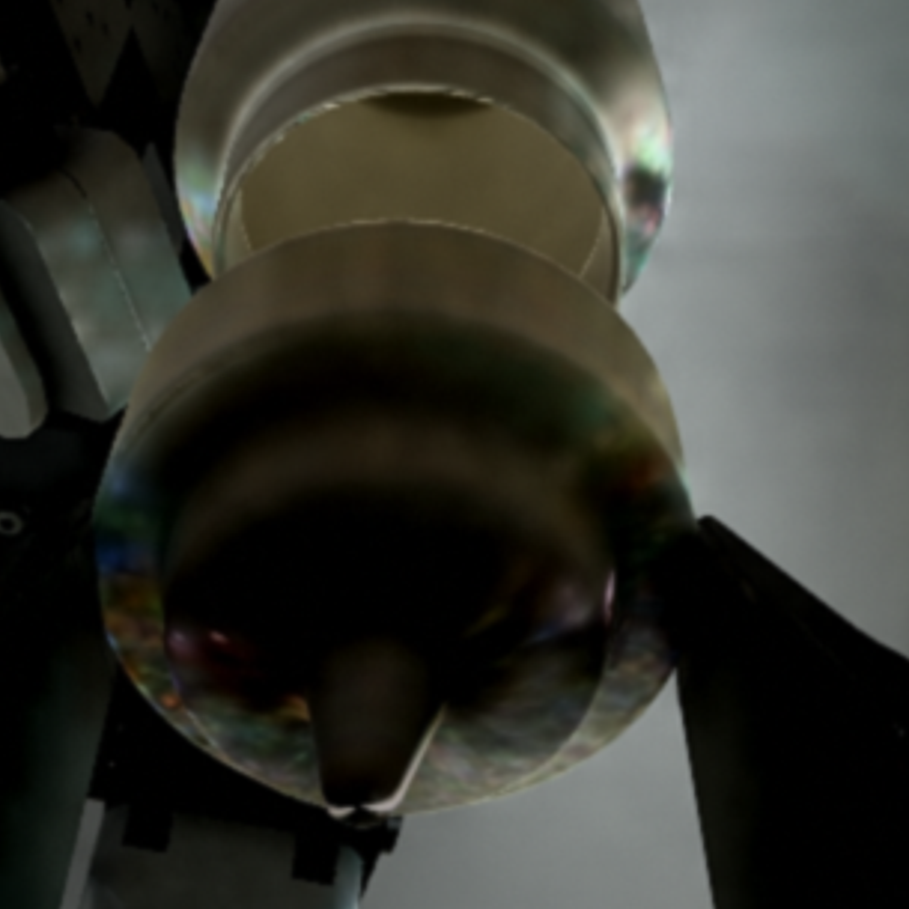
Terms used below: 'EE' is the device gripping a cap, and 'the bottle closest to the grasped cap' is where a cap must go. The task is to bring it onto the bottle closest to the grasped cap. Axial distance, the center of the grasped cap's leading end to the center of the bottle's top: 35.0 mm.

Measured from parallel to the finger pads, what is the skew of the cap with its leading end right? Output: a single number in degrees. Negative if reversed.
0

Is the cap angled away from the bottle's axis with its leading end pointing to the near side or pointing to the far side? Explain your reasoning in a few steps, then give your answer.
If it were straight, the cap would be seen about 39° from end-on
It's seen about 33° from end-on
Its rear end leans 39 - 33 = 6° to the near side, so its leading end points to the far side
Answer: far side

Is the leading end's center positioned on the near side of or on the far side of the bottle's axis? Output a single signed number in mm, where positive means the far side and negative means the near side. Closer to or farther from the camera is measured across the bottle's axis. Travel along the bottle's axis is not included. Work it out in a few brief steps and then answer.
Leading end at [399, 469], bottle at [416, 274]
Gap along the axis ≈ 35.0 mm
Pushed straight on, it lands at [409, 297]
Its miss has a component of 23.1 px to the far side
Scale that way ≈ 6.71 px/mm
Offset = 23.1 / 6.71 = 3.4 mm
Answer: 3.4

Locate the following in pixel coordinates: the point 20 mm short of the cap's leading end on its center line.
[391, 585]

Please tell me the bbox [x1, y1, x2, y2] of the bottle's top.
[210, 80, 626, 441]

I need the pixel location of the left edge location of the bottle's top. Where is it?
[207, 264]

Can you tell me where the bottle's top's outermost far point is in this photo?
[407, 441]

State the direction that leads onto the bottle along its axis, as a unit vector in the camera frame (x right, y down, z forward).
[0.05, -0.53, 0.84]

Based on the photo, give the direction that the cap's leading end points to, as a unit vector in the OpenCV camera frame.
[0.05, -0.46, 0.89]

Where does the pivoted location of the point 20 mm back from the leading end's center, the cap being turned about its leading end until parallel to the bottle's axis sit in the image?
[392, 600]
